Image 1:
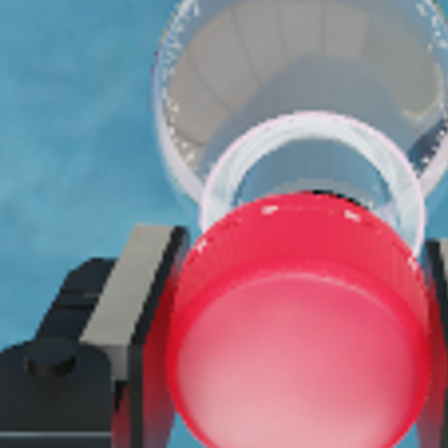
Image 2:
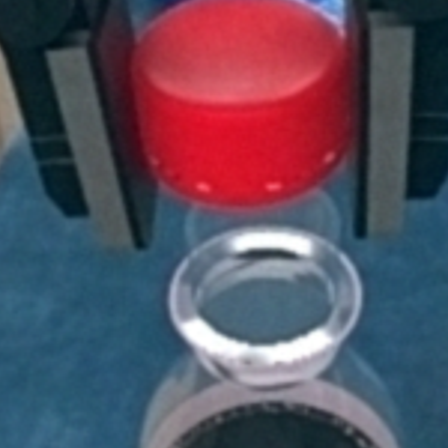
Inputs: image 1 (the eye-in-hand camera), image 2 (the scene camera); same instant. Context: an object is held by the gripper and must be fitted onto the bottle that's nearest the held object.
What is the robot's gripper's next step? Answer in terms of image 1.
Swing the object's back end 4° nearer to the camera, pivoting on its leading end. Shift the object 1.8 mm to the right and 1.6 mm further from the camera. Then slide it straight on.
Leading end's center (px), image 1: (301, 306)
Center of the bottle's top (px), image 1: (314, 265)
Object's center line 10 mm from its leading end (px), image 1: (299, 349)
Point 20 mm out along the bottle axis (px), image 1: (316, 331)
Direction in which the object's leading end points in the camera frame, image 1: [0.02, -0.35, 0.94]
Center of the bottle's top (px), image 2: (262, 221)
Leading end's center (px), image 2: (245, 134)
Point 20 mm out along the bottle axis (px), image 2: (257, 121)
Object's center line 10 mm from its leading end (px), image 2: (241, 82)
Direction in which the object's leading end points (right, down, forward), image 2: [0.07, 0.64, 0.77]
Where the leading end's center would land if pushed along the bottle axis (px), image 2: (250, 215)
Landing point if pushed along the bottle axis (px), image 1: (301, 254)
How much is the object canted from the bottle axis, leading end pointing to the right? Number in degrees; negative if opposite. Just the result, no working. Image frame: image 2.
1
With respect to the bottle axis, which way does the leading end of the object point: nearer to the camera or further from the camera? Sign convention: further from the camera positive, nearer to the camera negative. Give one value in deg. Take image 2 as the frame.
4
